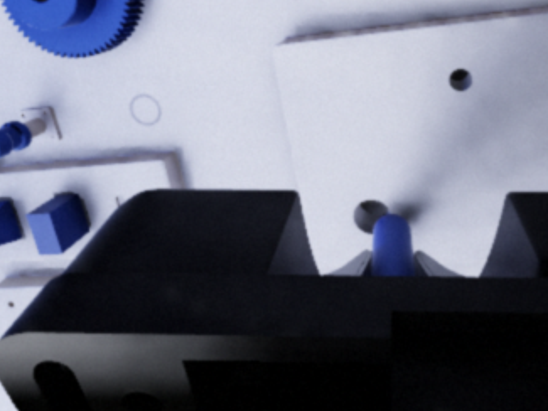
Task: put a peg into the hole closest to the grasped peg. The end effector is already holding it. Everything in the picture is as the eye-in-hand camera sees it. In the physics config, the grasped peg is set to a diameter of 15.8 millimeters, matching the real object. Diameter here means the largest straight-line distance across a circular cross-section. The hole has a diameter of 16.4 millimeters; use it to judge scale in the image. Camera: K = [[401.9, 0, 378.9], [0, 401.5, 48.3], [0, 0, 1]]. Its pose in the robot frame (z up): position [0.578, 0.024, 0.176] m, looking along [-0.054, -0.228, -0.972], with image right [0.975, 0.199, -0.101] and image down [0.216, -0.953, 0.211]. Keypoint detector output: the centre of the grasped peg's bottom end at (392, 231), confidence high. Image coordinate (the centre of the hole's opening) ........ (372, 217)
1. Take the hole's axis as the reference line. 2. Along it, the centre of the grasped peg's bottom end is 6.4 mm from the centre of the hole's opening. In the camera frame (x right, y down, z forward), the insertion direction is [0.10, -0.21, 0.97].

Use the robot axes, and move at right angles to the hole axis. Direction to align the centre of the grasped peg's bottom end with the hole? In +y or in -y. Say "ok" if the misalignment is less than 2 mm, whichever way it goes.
ok

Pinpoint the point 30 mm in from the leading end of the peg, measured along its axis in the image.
(393, 274)

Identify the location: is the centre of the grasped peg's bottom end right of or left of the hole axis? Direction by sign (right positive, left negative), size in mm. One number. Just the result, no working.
9.2

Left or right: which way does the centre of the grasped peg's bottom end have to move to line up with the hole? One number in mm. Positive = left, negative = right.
9.2

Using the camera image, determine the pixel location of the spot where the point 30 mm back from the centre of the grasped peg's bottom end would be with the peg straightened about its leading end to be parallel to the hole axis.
(385, 287)

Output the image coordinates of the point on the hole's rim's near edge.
(374, 200)

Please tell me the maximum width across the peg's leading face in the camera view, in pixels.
37 px

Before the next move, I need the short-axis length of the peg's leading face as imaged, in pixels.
36 px

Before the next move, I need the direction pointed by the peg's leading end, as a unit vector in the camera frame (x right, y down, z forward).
[0.02, -0.05, 1.00]

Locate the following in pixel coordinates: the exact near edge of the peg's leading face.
(394, 213)

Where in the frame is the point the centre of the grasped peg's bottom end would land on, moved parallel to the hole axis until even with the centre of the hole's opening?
(393, 222)

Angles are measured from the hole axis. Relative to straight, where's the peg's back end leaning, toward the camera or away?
It's leaning toward the camera.

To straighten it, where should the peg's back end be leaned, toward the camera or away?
It should be leaned away from the camera.

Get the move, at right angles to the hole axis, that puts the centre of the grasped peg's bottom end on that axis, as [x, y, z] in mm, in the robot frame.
[-9.2, -0.2, 0.0]

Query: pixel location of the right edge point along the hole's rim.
(391, 220)

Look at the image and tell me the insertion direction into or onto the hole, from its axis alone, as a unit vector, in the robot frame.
[0.00, 0.00, -1.00]
